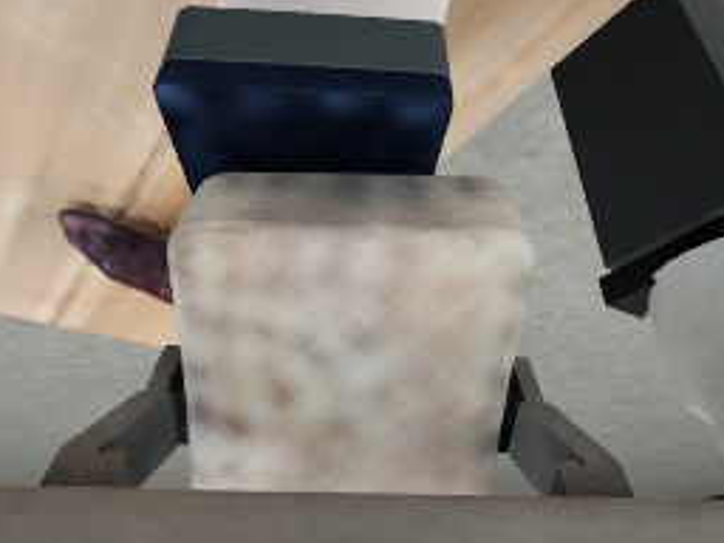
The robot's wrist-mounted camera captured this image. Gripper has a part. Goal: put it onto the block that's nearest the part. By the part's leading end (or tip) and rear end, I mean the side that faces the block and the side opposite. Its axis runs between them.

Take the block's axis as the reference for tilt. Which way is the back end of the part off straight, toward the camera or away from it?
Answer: Toward the camera, by 27°.
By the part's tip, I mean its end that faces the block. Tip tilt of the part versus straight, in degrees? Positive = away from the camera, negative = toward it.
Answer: +27°
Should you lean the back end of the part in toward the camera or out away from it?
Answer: away
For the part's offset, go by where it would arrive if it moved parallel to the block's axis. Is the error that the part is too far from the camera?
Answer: Yes
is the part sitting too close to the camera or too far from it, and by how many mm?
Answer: too far from the camera, 9.8 mm
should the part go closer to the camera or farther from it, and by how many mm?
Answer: closer to the camera, 9.8 mm
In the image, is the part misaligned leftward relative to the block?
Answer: No
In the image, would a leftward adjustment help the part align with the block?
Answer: Yes
